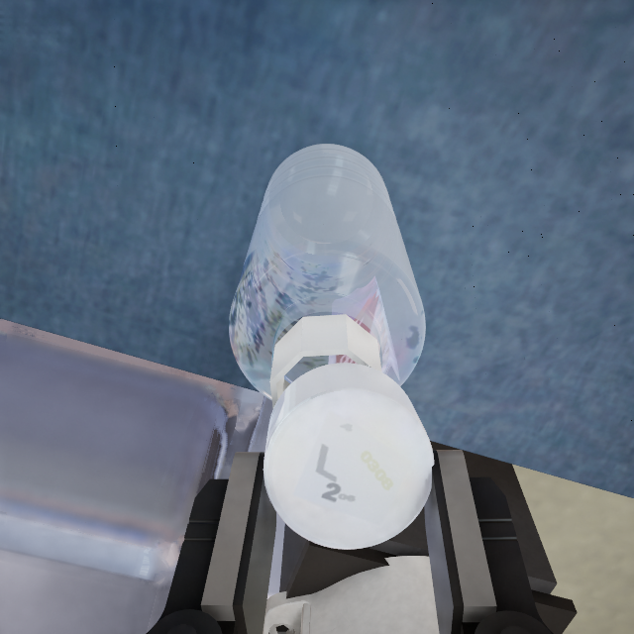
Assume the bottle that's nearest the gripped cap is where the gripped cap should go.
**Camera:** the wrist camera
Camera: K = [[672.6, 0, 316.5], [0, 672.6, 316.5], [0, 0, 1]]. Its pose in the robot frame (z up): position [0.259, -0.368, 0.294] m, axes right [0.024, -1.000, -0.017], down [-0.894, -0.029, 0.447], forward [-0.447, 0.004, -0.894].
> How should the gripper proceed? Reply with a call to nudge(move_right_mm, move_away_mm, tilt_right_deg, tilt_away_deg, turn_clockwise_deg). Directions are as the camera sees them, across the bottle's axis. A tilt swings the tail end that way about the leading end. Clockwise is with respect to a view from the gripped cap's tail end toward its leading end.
nudge(-3.2, -3.6, -3, 15, 0)

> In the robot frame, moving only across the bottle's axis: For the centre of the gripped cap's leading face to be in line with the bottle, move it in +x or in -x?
+x

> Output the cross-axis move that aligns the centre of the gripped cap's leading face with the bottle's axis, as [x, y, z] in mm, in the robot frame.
[3.4, 3.4, 0.0]

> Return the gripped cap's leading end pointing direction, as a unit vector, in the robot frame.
[-0.27, 0.03, -0.96]

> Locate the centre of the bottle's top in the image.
[328, 399]

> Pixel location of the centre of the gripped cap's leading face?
[343, 432]

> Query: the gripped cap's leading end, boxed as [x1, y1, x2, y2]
[269, 361, 416, 501]

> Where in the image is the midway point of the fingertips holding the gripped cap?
[349, 504]

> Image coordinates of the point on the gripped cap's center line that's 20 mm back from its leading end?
[349, 470]

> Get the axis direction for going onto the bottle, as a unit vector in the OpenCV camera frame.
[0.02, -0.45, 0.89]

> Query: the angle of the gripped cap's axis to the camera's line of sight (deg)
21°

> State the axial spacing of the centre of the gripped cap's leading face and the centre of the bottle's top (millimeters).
8 mm

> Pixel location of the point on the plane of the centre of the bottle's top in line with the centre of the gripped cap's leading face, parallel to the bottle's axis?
[342, 411]

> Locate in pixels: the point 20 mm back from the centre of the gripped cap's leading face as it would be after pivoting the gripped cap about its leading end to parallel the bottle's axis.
[344, 494]
